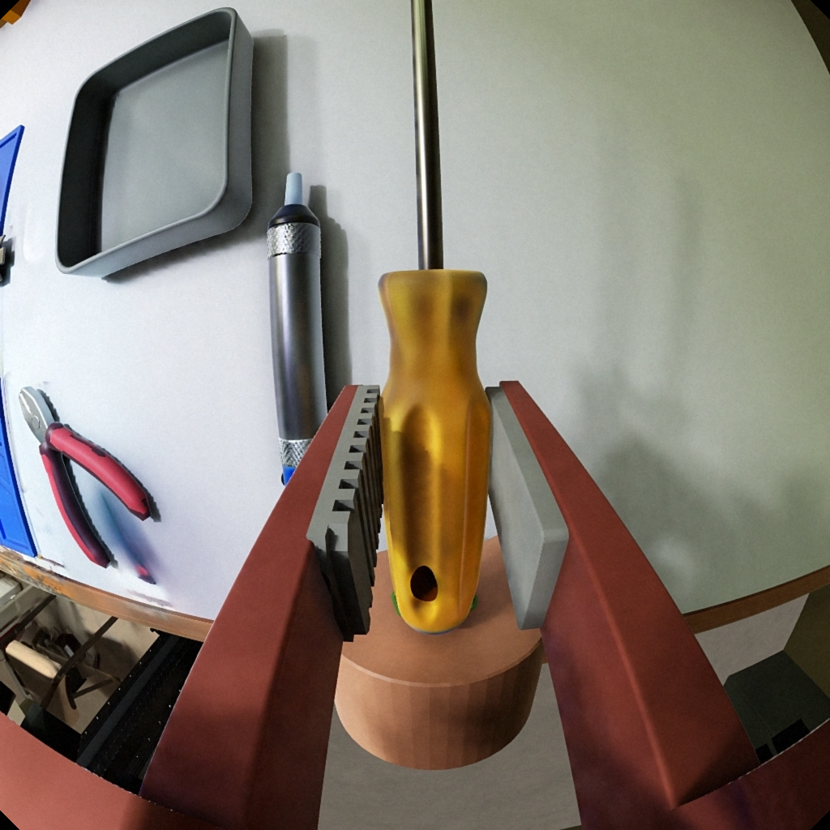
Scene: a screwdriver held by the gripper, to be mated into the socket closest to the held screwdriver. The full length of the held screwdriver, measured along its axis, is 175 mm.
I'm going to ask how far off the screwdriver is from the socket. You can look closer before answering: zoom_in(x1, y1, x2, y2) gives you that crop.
zoom_in(200, 230, 670, 700)
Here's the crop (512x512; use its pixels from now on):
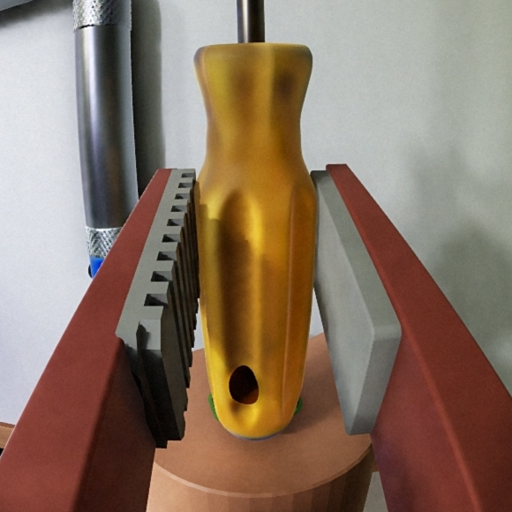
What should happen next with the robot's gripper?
Tilt the screwdriver's tail end 7° further from the camera, pivoting on its leading end. Shift the screwdriver 12.2 mm further from the camera. Then push it straight in.
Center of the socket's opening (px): [254, 400]
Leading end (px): [255, 422]
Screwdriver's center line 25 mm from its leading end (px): [255, 334]
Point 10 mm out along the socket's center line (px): [254, 368]
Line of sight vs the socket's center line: 53°
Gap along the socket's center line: 2.9 mm
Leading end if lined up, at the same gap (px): [254, 391]
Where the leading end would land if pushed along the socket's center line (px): [255, 431]
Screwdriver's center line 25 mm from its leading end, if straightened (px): [254, 325]
